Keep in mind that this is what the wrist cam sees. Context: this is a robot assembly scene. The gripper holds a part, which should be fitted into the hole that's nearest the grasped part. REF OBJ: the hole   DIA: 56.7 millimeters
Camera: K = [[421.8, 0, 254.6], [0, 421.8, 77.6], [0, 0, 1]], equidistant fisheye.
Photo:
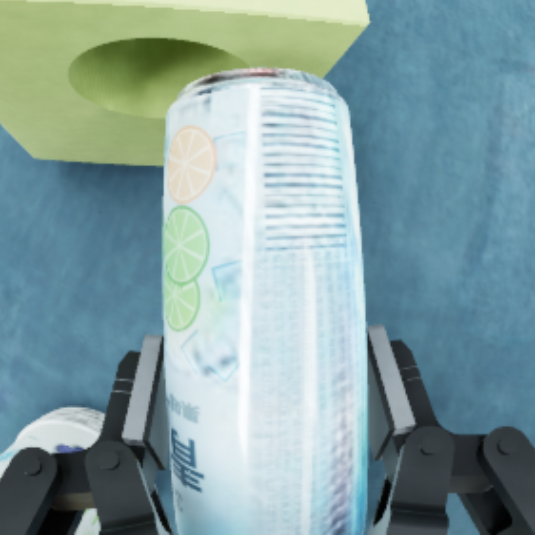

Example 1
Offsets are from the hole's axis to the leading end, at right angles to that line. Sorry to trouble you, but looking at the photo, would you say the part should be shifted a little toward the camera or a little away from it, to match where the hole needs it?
toward

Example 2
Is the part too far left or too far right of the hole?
right
